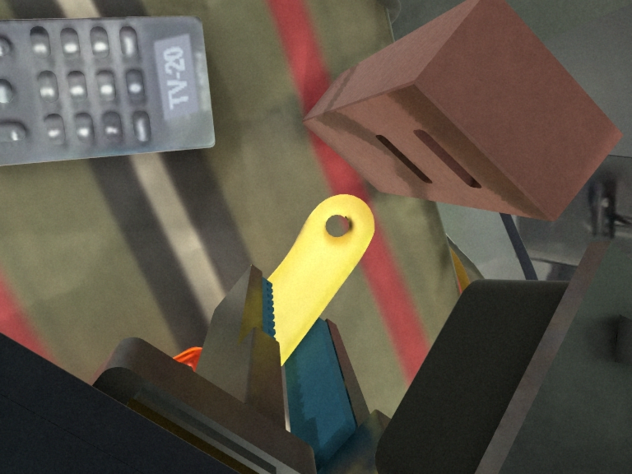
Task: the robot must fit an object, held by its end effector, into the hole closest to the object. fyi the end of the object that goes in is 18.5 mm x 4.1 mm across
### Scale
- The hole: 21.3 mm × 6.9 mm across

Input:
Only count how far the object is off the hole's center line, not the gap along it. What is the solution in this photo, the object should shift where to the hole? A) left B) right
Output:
B
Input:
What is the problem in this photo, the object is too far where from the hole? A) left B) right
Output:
A
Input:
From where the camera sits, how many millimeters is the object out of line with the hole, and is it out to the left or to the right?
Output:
2.3 mm, to the left
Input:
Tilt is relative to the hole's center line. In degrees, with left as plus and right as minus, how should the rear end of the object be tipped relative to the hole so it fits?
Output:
+4°
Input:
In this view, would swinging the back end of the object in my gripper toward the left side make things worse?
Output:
No
